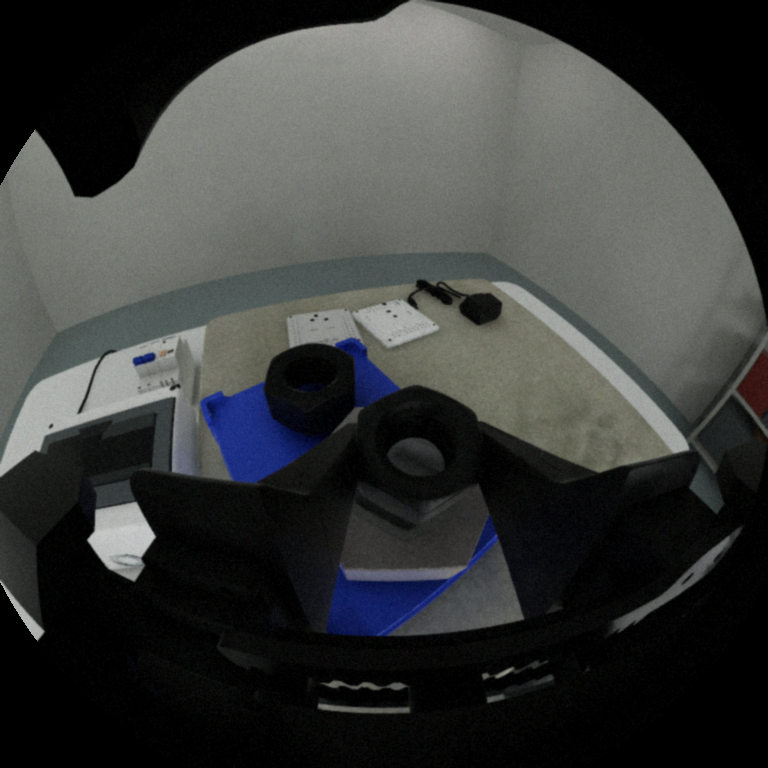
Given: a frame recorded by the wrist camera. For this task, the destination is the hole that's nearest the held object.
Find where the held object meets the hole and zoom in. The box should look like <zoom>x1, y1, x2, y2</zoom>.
<zoom>300, 390, 530, 620</zoom>
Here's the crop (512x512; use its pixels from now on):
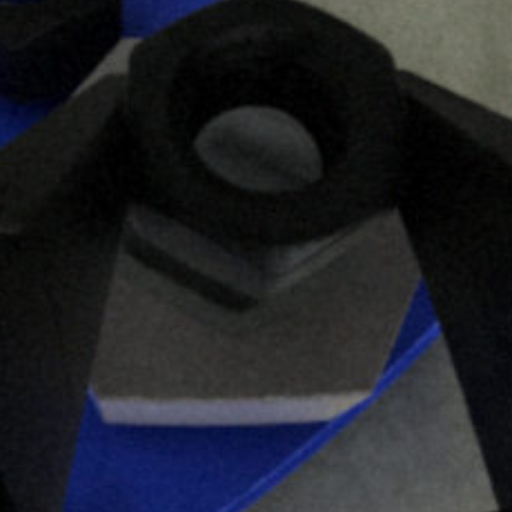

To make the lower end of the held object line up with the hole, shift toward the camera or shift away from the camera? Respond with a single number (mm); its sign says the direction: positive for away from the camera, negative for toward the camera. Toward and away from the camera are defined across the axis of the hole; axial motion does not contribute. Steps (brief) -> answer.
Leading end at (253, 173), hole at (231, 197)
Gap along the axis ≈ 18.9 mm
Pushed straight in, it lands at (238, 218)
Its miss has a component of 18.5 px toward the camera
Scale that way ≈ 4.26 px/mm
Offset = 18.5 / 4.26 = 4.3 mm
Answer: +4.3

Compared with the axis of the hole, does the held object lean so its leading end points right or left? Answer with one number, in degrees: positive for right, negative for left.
+1

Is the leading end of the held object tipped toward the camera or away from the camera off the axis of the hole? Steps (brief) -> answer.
If it were straight, the held object would be seen about 31° from end-on
It's seen about 20° from end-on
Its back end leans 31 - 20 = 11° toward the camera, so its leading end points away from the camera
Answer: Away

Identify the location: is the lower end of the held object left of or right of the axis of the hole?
Right

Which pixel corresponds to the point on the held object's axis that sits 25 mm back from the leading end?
(268, 116)

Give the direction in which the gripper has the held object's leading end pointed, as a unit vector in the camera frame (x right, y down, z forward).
[0.00, 0.58, 0.81]

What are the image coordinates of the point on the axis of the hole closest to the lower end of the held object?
(244, 149)
